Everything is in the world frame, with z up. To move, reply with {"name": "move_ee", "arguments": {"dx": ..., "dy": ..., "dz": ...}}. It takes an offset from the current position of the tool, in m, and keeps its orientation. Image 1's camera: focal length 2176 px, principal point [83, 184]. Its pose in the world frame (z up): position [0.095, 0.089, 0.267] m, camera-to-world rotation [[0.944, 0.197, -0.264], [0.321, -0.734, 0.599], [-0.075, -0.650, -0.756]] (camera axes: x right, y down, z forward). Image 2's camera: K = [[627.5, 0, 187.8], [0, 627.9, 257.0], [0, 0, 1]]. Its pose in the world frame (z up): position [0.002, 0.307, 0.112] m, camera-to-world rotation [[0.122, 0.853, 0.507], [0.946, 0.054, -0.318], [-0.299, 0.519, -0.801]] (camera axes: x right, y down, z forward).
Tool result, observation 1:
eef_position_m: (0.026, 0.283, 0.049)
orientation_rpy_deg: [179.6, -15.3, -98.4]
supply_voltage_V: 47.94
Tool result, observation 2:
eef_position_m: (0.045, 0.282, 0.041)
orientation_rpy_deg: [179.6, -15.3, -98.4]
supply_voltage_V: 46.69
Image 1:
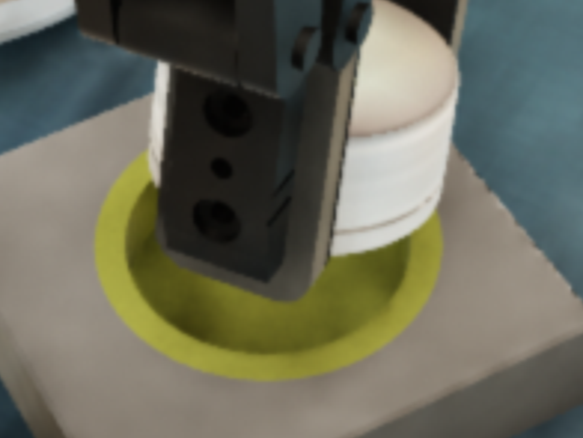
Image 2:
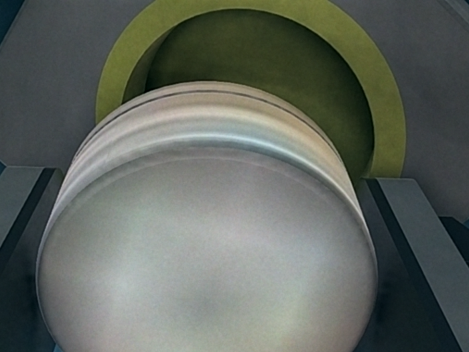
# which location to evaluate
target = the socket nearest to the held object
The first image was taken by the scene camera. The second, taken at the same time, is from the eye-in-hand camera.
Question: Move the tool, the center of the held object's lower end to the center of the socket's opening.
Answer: {"name": "move_ee", "arguments": {"dx": -0.004, "dy": 0.001, "dz": -0.018}}

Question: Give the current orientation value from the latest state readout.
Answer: [179.6, -15.3, -98.4]

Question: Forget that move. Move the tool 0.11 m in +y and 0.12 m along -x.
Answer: {"name": "move_ee", "arguments": {"dx": -0.120, "dy": 0.110, "dz": 0.000}}
